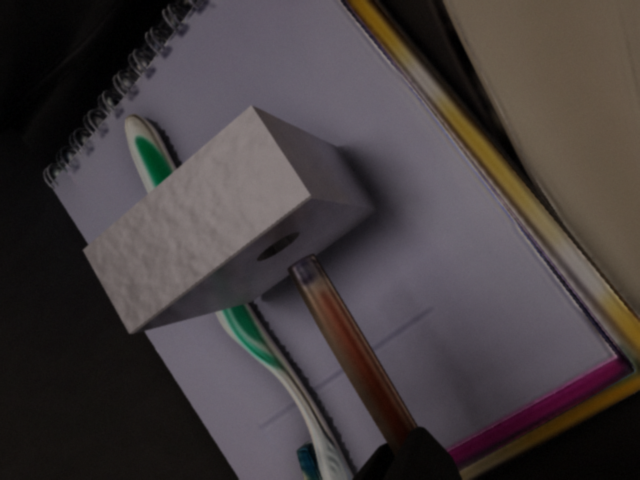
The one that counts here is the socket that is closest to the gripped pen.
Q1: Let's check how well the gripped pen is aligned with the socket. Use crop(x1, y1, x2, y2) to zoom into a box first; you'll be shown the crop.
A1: crop(230, 220, 390, 380)
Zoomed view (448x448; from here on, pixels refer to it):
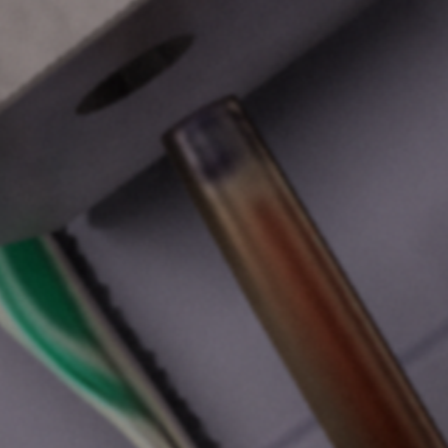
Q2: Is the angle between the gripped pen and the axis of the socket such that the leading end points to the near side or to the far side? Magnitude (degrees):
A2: Far side, 1 degree
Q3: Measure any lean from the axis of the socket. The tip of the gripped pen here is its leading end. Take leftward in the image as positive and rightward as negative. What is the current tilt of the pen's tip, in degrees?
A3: -2°
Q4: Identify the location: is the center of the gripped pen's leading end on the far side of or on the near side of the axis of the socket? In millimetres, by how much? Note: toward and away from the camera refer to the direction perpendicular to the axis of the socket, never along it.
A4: Far side, 2 mm
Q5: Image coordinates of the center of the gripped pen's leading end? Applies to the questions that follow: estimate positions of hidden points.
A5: (197, 117)
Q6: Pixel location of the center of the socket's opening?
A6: (135, 75)
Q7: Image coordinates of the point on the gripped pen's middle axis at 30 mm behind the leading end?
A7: (347, 371)
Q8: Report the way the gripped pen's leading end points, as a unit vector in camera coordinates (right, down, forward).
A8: [-0.51, -0.84, 0.20]
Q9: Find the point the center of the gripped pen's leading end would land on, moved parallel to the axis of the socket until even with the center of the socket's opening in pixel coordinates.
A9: (163, 63)
